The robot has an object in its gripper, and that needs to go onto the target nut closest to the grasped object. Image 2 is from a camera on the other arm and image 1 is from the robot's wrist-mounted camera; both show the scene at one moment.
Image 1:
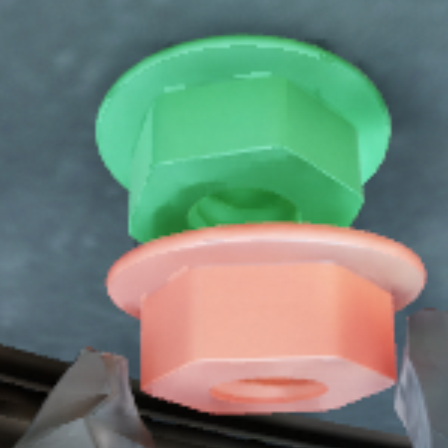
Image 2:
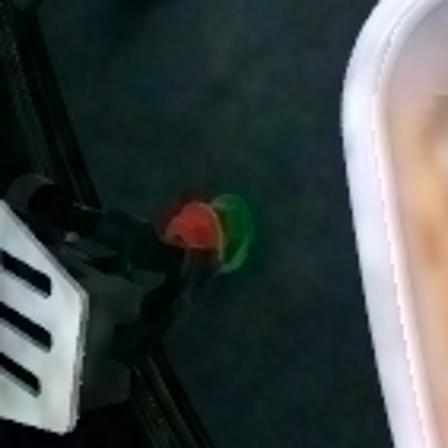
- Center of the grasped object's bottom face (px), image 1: (265, 277)
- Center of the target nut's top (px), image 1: (243, 221)
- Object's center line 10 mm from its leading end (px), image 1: (268, 365)
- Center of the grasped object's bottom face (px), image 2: (201, 242)
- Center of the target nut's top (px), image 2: (208, 234)
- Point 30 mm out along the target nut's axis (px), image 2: (160, 238)
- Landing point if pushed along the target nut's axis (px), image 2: (210, 241)
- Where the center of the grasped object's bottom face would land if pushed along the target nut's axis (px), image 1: (264, 231)
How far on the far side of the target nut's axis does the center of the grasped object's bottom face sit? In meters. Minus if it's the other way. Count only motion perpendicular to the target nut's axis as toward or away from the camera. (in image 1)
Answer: 0.0021
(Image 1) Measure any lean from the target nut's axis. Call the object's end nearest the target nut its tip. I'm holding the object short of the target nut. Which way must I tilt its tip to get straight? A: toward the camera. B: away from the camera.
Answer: B
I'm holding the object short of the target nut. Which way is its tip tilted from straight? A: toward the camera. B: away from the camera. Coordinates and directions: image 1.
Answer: A
